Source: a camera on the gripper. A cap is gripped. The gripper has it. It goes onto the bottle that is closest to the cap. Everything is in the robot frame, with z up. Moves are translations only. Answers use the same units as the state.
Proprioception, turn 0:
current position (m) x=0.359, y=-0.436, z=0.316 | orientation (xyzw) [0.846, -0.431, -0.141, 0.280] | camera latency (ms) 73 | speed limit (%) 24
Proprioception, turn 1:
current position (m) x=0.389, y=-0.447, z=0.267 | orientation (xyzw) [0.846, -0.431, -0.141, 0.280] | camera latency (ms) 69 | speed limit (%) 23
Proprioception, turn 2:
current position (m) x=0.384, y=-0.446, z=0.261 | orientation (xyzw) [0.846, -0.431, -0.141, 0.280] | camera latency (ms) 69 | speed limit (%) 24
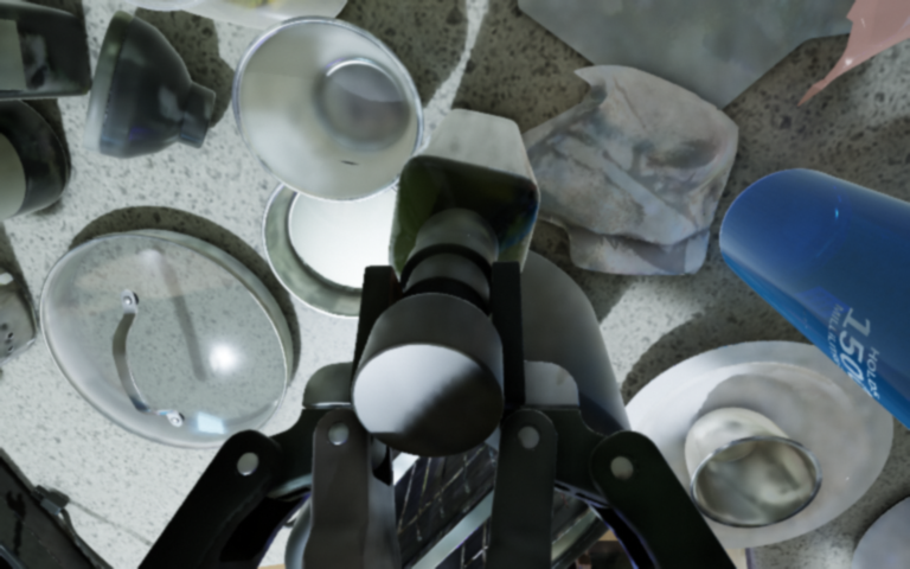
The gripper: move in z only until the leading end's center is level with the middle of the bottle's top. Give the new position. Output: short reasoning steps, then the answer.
Now at x=0.384, y=-0.446, z=0.261
Move by x=0.000, y=0.000, z=-0.020
x: 0.384 + 0.000 = 0.384
y: -0.446 + 0.000 = -0.446
z: 0.261 - 0.020 = 0.241
Answer: x=0.384, y=-0.446, z=0.241
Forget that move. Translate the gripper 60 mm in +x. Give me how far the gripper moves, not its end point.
x=0.060, y=0.000, z=0.000
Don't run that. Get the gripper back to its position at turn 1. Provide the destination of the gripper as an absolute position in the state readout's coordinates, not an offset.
x=0.389, y=-0.447, z=0.267
